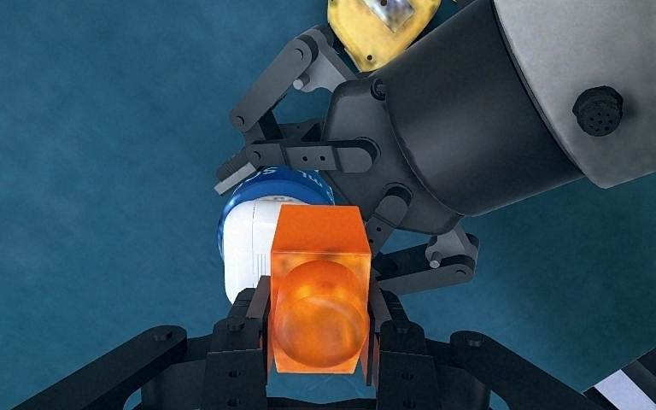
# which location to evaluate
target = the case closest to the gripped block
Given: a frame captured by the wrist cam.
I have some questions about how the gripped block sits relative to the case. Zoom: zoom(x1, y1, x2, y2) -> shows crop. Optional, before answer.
zoom(190, 90, 510, 410)
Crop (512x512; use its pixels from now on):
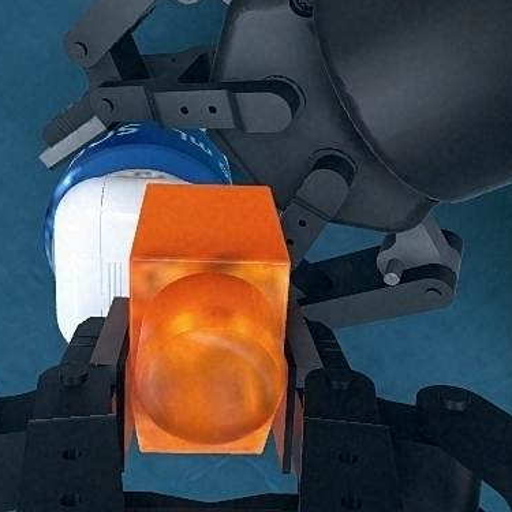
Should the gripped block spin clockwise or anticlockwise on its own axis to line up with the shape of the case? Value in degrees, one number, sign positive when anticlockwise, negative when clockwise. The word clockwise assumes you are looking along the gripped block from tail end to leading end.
0
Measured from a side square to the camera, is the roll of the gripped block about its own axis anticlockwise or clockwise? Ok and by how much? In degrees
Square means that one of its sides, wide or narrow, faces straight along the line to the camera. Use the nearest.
Clockwise, 2 deg
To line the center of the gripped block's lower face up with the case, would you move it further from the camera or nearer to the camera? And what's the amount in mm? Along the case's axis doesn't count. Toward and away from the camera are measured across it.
Further, 4.7 mm
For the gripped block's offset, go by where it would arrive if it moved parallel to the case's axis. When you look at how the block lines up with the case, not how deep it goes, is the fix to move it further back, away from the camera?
Yes
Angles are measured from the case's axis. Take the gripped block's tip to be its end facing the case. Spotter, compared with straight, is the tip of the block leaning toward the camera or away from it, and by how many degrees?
Toward the camera, 2°
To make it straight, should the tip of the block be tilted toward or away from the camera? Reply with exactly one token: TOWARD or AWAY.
AWAY
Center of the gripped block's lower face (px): (204, 298)
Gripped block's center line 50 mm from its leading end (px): (205, 432)
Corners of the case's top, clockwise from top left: (68, 212), (199, 217), (194, 355), (71, 352)
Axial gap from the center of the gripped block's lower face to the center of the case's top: 12.0 mm
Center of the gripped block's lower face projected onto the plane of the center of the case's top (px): (204, 278)
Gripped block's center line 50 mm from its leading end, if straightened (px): (205, 425)
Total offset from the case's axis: 19.3 mm
